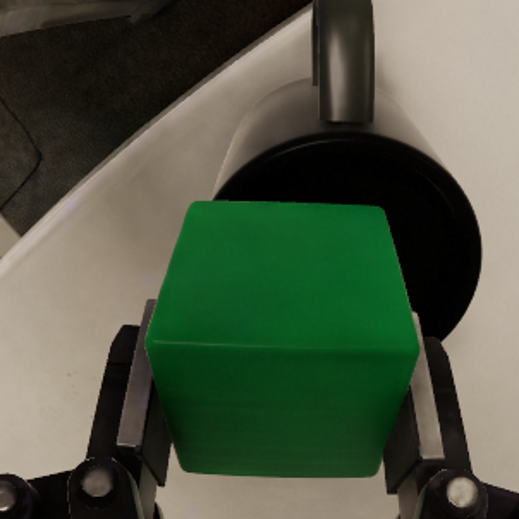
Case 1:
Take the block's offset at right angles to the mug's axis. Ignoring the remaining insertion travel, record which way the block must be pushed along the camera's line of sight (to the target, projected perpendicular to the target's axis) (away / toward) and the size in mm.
Away, 4.7 mm

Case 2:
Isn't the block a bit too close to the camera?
Yes

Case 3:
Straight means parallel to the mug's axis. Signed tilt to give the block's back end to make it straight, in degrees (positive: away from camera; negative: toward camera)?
-7°

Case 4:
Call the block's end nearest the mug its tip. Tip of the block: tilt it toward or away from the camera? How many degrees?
Away, 7°

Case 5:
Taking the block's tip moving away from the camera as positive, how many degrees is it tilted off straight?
-7°

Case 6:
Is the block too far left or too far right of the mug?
left
